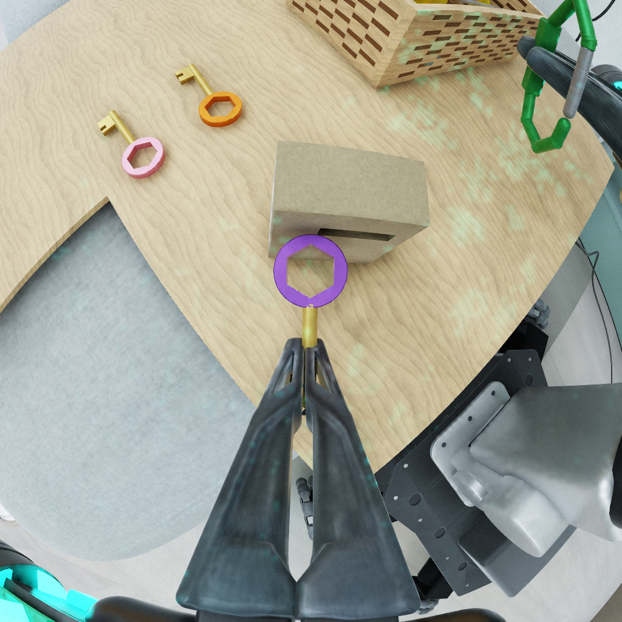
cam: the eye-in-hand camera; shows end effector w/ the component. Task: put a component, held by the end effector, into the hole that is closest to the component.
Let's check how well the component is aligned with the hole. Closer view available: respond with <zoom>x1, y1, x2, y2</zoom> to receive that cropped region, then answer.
<zoom>200, 160, 500, 460</zoom>
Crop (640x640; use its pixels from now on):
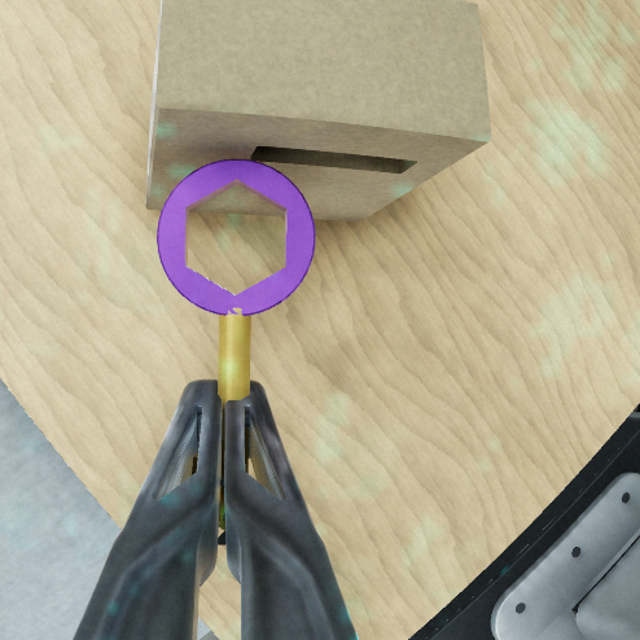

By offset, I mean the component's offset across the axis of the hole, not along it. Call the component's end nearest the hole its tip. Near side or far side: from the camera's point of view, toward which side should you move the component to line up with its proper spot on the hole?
Far side

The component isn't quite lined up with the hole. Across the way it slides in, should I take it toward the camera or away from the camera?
away

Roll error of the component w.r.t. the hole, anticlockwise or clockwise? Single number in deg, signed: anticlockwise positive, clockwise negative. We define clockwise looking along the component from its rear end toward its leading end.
10

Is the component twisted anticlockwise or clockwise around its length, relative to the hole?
anticlockwise

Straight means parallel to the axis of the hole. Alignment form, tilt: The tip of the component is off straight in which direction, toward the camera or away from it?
The tip is off straight by 7° toward the camera.

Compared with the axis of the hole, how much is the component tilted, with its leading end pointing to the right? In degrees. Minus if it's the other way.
0
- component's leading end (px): (237, 161)
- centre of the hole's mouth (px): (333, 160)
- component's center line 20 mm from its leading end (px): (234, 302)
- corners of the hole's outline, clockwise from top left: (257, 145), (419, 161), (400, 174), (248, 160)
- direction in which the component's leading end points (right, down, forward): [0.02, -1.00, -0.05]
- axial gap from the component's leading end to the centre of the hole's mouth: 2 mm
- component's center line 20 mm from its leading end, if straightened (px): (234, 301)
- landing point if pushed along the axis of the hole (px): (238, 148)
